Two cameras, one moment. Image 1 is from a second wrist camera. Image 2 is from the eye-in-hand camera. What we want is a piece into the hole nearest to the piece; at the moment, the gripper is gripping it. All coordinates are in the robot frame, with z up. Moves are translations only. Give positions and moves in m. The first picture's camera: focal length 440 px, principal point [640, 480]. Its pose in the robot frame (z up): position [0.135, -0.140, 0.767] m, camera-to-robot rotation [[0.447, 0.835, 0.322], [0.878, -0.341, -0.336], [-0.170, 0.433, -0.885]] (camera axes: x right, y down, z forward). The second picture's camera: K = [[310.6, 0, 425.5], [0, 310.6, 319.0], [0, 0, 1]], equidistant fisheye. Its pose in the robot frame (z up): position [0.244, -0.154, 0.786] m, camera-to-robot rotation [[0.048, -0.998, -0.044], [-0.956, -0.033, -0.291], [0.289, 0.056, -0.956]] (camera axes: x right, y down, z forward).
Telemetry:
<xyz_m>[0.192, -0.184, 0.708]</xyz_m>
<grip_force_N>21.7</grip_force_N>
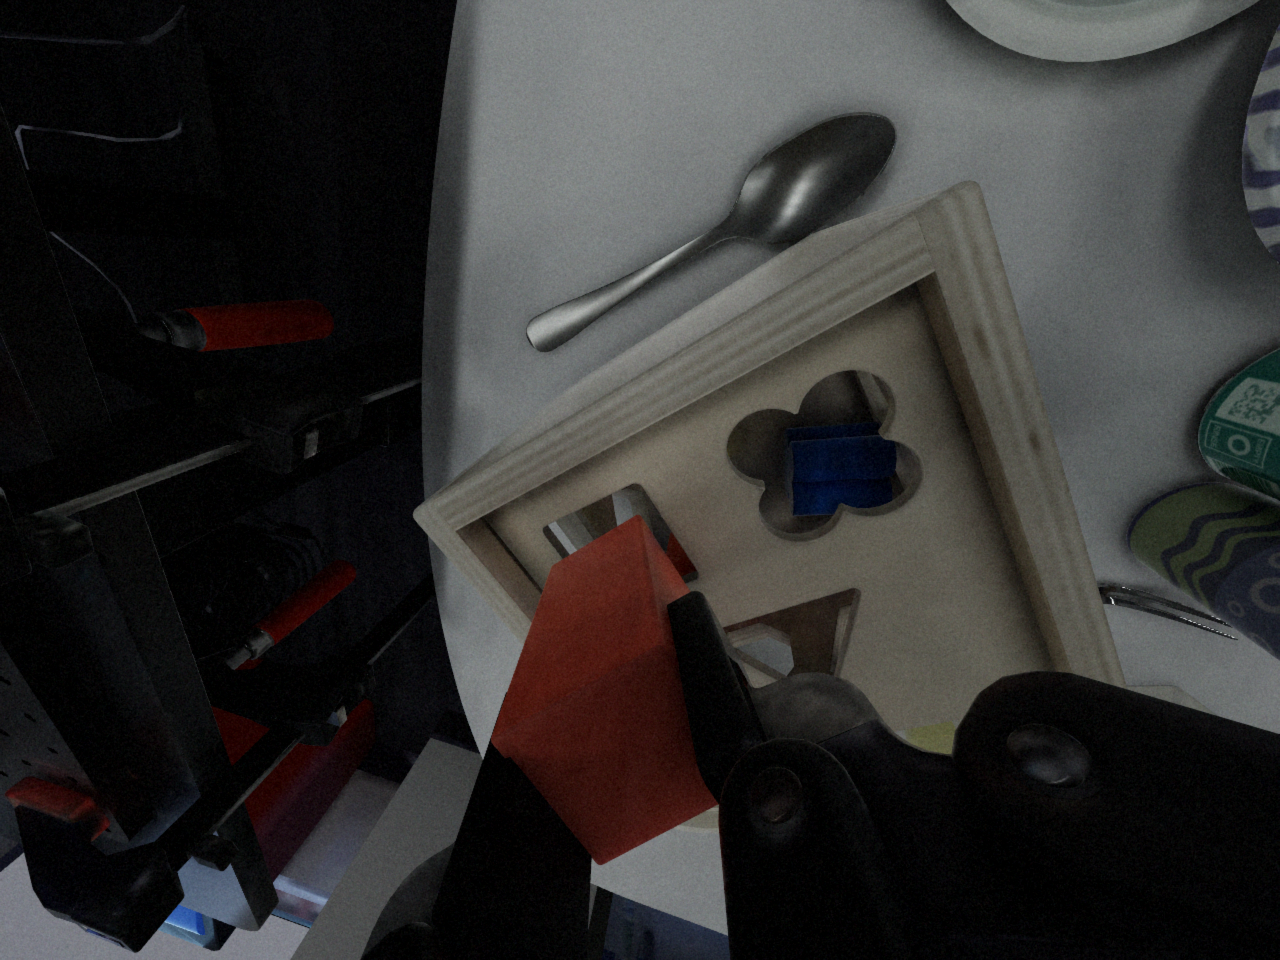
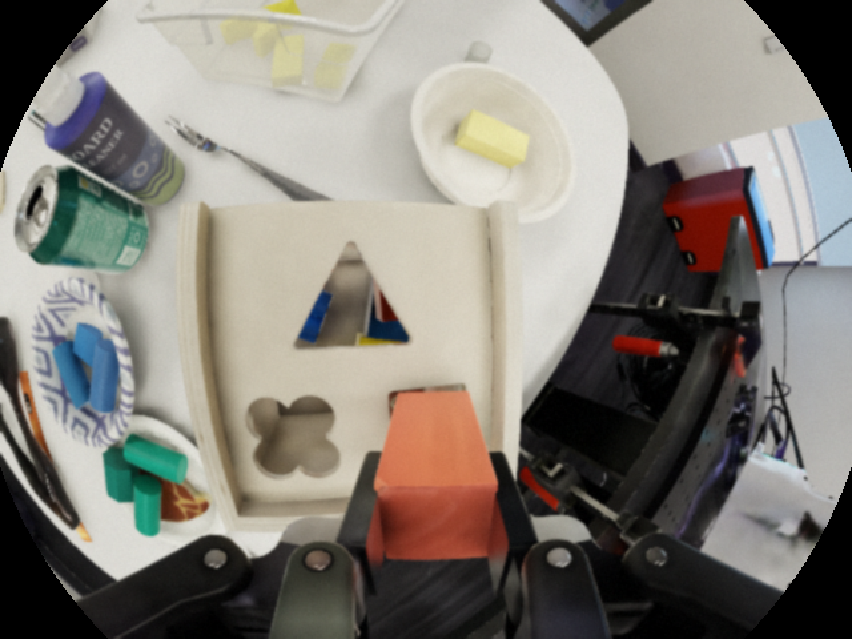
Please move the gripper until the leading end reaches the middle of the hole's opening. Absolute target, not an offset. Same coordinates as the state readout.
[0.188, -0.185, 0.700]
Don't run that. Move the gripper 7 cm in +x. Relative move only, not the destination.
[0.070, 0.000, 0.000]
